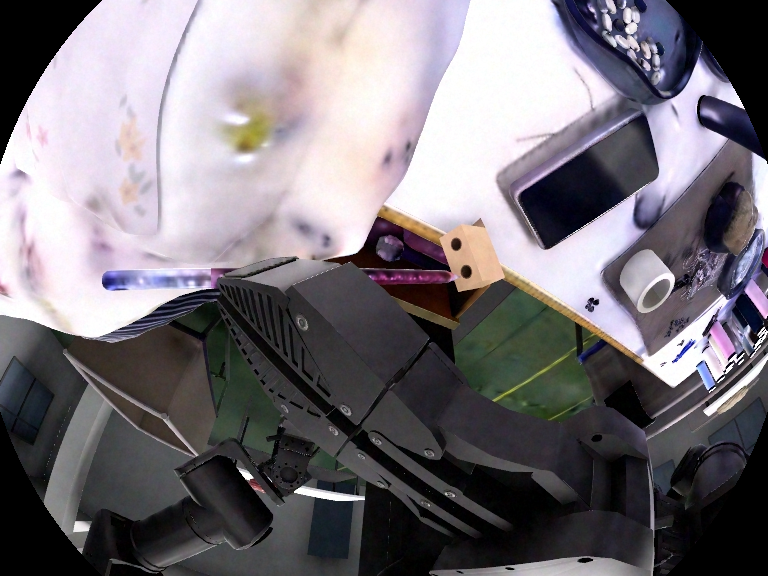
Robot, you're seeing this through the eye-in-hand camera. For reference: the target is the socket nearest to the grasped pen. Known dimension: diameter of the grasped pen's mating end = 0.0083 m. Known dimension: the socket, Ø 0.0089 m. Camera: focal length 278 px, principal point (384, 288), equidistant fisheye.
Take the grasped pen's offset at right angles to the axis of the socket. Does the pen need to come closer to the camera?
No.

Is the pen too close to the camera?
Yes.

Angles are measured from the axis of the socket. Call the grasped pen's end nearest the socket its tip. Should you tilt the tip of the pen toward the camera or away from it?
away

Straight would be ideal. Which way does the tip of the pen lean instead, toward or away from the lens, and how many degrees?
Toward the lens, 4°

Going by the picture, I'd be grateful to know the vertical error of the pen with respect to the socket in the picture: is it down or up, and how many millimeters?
Down, 3 mm

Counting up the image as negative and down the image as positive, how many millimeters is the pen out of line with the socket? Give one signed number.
+3 mm

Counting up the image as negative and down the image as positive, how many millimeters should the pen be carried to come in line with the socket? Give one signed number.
-3 mm

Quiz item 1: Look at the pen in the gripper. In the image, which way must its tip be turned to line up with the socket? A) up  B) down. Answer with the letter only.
A
